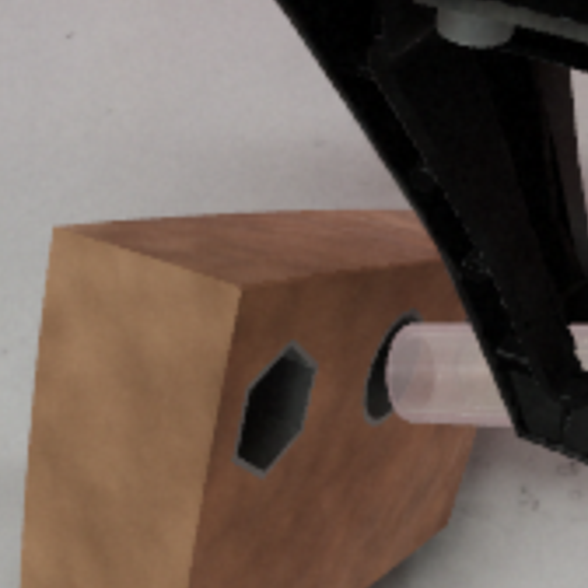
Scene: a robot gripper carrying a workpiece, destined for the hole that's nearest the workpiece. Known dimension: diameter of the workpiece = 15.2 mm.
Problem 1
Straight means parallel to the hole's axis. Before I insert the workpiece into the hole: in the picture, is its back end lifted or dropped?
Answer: Lifted
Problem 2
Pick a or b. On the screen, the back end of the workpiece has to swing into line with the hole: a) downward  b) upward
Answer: a
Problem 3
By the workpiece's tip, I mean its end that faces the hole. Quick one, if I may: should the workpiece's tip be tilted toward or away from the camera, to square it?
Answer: Toward
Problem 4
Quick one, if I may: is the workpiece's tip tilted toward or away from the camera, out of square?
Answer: Away
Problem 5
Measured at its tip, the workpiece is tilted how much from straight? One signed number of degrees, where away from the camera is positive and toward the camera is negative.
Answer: +14°
